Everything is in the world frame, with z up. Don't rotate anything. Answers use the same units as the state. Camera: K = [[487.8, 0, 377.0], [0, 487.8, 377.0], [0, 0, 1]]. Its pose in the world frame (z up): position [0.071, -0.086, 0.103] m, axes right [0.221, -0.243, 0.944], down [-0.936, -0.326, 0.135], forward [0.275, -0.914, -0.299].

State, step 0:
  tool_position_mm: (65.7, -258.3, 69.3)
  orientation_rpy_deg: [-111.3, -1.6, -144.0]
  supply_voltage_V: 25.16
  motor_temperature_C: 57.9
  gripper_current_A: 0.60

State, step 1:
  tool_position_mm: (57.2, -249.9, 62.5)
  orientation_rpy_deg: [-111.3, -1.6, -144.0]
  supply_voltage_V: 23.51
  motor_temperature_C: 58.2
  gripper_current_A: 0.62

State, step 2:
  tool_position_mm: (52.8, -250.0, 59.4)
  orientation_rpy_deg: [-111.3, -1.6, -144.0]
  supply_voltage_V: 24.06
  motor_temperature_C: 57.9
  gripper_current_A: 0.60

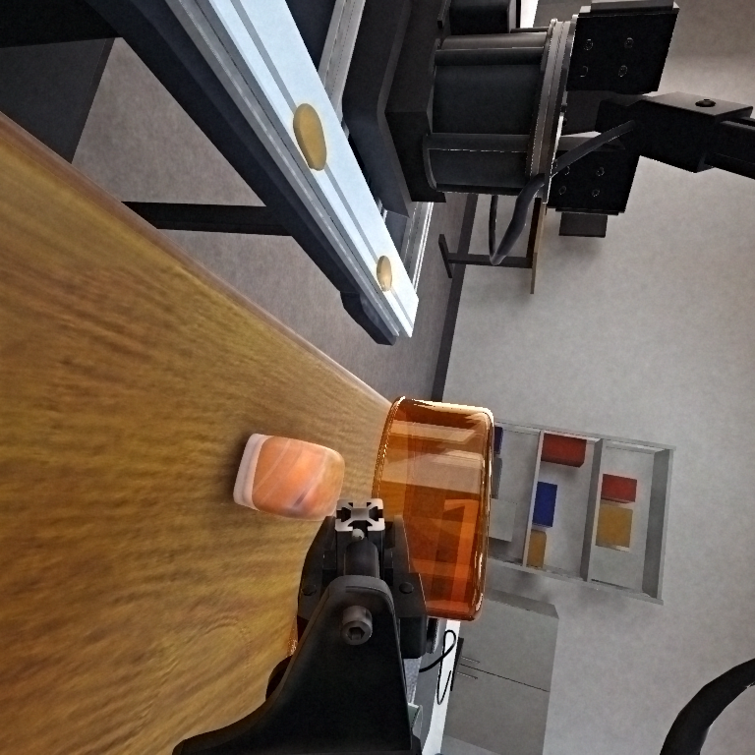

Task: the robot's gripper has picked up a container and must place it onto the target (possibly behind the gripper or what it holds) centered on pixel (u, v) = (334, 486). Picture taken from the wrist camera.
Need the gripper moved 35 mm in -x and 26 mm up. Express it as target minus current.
(-35.0, 0.0, 26.0)
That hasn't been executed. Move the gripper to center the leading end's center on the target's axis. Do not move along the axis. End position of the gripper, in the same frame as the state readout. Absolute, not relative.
(52.3, -241.2, 59.4)
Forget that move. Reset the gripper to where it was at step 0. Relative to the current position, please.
(12.9, -8.3, 9.9)
